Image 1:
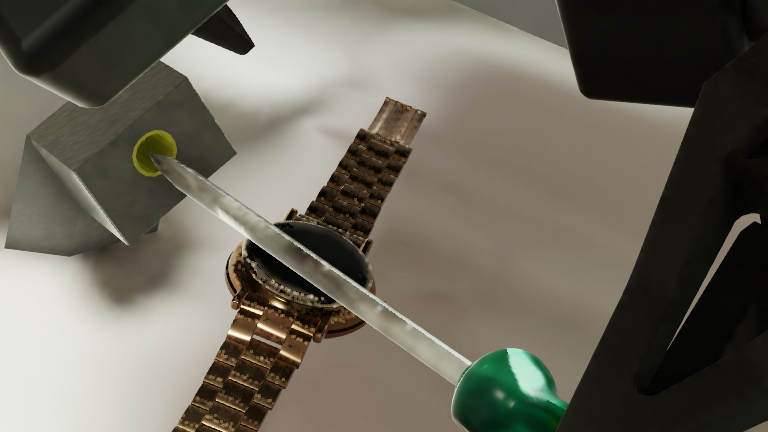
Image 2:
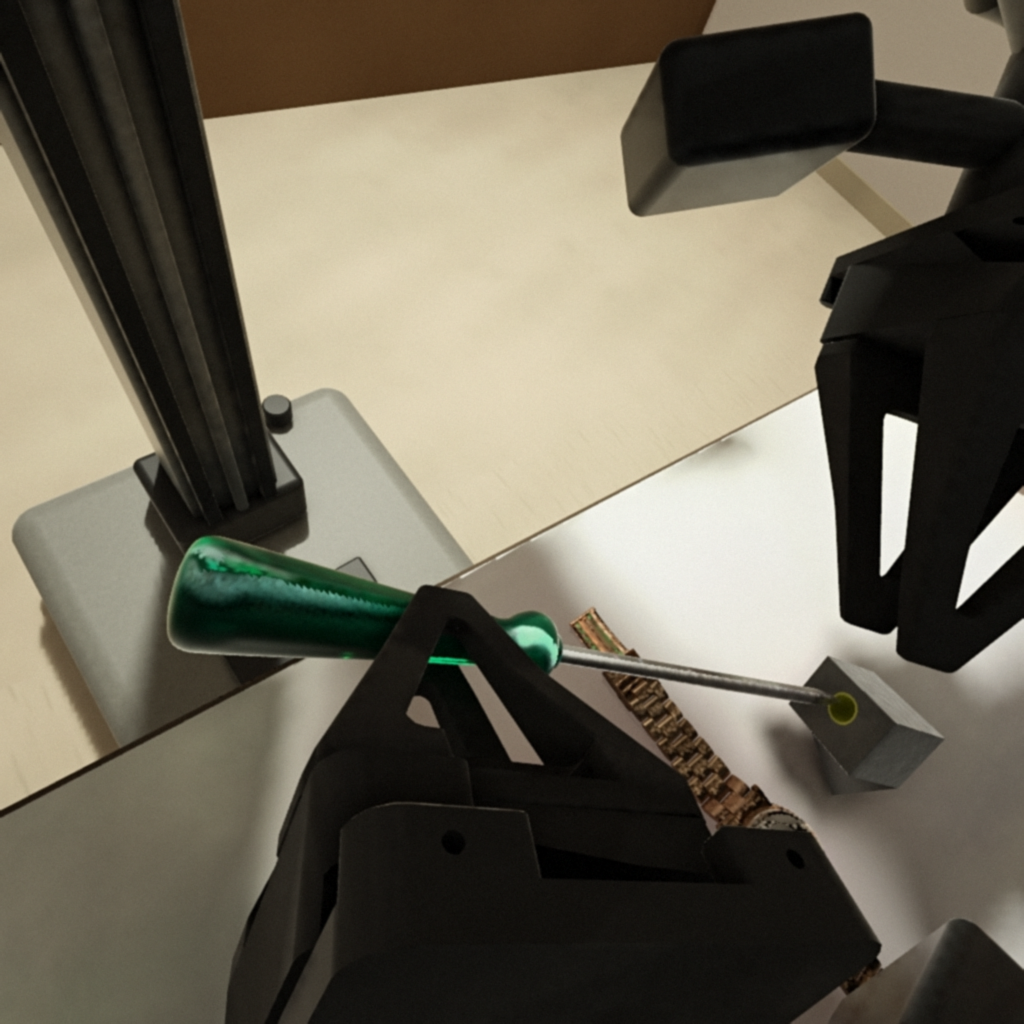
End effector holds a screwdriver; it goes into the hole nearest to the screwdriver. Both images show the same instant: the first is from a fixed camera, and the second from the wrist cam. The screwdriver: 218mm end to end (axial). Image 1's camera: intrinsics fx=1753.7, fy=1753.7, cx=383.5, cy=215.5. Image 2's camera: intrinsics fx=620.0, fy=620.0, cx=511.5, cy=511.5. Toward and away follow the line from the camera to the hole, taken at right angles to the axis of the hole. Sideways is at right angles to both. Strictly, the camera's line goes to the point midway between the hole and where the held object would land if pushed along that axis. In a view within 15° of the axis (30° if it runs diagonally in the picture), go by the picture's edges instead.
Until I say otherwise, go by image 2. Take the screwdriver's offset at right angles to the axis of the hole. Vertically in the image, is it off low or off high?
High

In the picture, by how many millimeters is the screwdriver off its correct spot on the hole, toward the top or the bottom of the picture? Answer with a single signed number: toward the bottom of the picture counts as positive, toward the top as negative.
-2.3 mm

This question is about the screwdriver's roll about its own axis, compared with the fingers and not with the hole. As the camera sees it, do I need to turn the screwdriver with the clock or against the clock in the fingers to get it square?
with

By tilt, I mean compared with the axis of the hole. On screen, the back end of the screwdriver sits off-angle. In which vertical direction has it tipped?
Down

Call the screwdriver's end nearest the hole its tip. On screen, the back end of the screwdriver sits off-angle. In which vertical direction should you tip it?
Up

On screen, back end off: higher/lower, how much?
Lower, 6°
